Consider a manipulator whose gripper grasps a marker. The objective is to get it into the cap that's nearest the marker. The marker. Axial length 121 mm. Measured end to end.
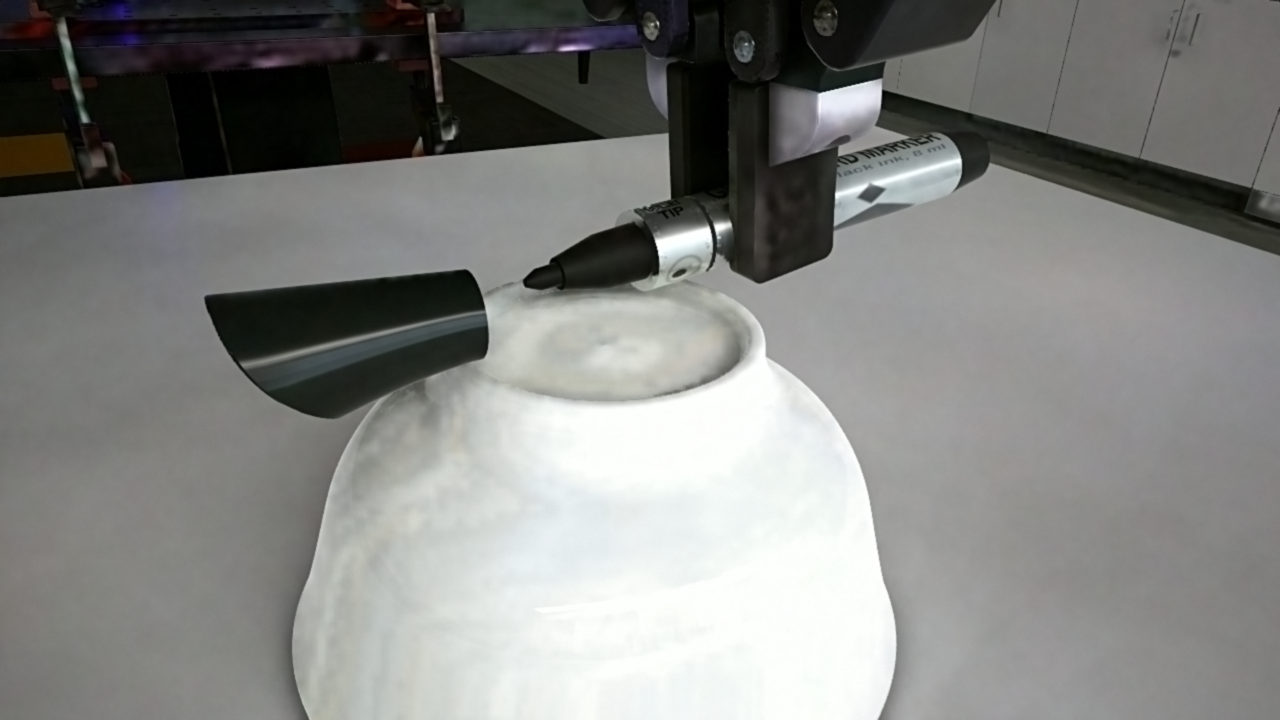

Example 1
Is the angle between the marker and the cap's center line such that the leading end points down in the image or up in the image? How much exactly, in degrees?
down, 6°

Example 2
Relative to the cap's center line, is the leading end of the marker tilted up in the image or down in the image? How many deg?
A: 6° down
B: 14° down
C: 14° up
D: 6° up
A

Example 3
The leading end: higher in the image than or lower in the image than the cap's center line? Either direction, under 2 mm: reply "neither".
higher

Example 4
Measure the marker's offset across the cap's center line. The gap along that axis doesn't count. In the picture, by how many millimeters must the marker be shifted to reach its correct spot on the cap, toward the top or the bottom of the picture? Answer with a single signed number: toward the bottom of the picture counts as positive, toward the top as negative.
+3.7 mm

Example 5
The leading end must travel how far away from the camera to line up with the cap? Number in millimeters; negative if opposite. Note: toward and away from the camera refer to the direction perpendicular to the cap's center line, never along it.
-1.6

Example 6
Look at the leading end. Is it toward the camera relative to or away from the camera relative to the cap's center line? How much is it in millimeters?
away, 1.6 mm

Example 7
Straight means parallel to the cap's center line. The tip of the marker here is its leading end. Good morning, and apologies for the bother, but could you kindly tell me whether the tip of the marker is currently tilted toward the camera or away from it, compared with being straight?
Toward

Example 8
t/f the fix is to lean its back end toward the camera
true

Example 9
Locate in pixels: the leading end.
(523, 283)

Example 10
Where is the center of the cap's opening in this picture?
(472, 314)

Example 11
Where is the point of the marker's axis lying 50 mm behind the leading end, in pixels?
(743, 220)

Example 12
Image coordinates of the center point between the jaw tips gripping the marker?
(752, 247)

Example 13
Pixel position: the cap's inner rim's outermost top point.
(465, 275)

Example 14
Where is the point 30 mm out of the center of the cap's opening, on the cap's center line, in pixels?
(628, 287)

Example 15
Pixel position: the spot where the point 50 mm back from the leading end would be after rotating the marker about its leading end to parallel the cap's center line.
(755, 245)

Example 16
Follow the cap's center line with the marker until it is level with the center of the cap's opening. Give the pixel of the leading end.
(465, 293)

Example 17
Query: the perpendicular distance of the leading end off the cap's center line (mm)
4.1 mm
